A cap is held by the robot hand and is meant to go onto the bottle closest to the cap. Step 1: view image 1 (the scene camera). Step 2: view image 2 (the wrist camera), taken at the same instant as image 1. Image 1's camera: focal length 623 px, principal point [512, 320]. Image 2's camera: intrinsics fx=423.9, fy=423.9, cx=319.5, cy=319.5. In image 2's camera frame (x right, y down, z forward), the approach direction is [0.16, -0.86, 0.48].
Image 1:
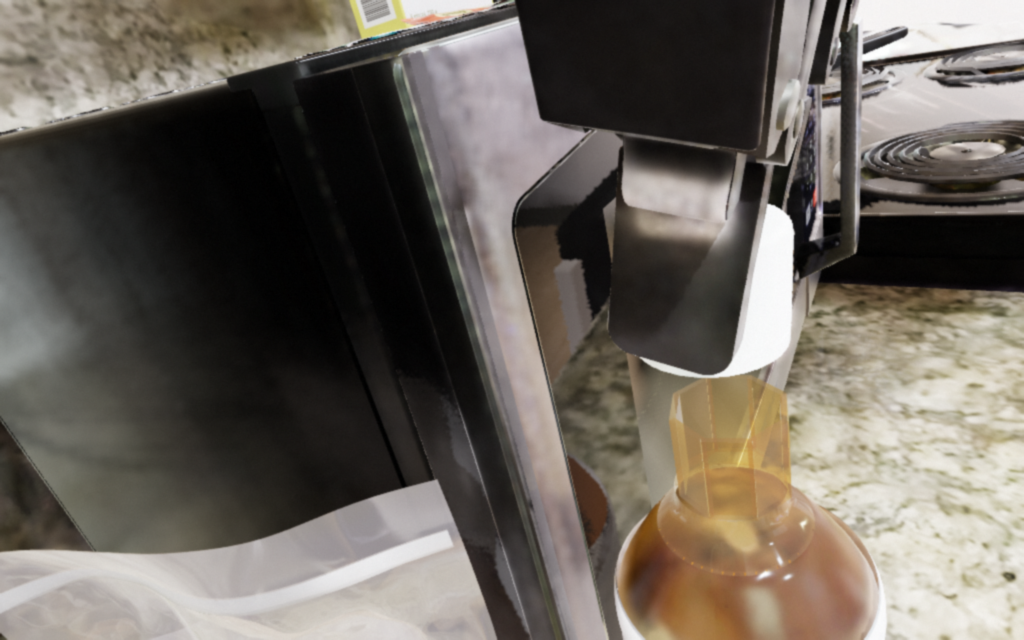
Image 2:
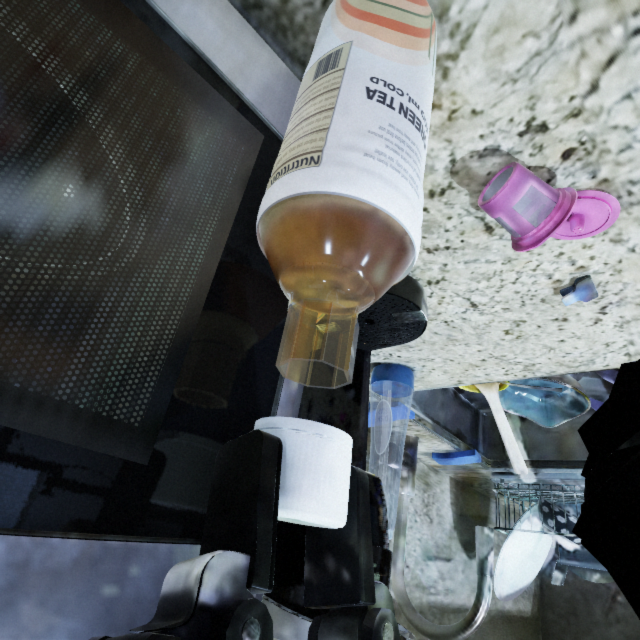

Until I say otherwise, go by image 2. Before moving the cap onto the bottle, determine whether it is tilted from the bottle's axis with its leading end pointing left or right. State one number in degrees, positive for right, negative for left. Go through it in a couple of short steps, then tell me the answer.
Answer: Leading end at [303, 432]
20 mm back along its center line: [291, 500]
If it were straight, that would be at [291, 500]
The difference has a component of 0.1 px left
At about 3.44 px/mm, that's 0.1 / 3.44 = 0.0 mm
Its rear end leans asin(0.0 / 20) = 0° that way
So: 0
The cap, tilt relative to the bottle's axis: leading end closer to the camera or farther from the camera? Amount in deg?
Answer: farther, 1 degree
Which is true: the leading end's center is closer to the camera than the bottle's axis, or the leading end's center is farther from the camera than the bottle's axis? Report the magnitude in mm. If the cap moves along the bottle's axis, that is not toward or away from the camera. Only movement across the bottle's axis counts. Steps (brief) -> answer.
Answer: Image 2: leading end at [303, 432], bottle at [313, 374]
Image 1: leading end at [708, 337], bottle at [727, 406]
Let g be the gap along the axis, d the offset away from image 2's camera, and s the offset to the right in image 2
s ≈ 0.1 mm
In image 2 it looks 18.3 mm out along the axis: 0.93 g + 0.36 d = 18.3
In image 1 it looks -2.4 mm across the axis (right is positive): -0.9 d + 0.43 s = -2.4
Solving: g = 18.6 mm, d = 2.7 mm
So: farther, 2.7 mm
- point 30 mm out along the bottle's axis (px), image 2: [296, 468]
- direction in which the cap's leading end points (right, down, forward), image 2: [0.16, -0.86, 0.49]
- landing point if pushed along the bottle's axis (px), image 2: [313, 377]
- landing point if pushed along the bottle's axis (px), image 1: [715, 410]
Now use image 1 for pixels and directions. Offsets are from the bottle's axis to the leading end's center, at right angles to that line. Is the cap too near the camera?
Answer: Yes
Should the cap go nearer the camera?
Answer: No
